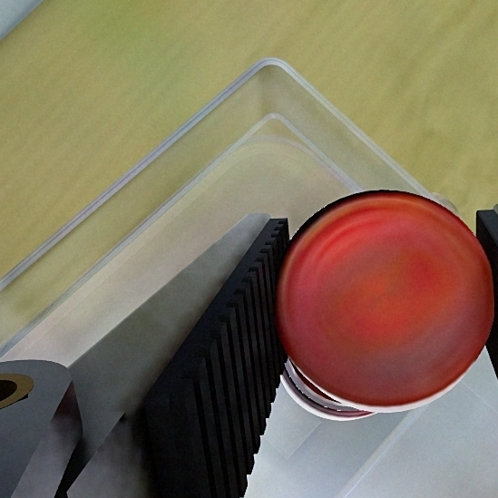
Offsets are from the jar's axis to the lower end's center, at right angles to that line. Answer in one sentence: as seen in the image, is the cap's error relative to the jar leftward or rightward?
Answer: Its error is rightward.
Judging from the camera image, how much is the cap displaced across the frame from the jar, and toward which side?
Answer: 2 mm toward the right
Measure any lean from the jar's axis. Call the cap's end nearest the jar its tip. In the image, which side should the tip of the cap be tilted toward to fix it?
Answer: Left
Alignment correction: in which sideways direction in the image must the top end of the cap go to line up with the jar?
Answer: Right
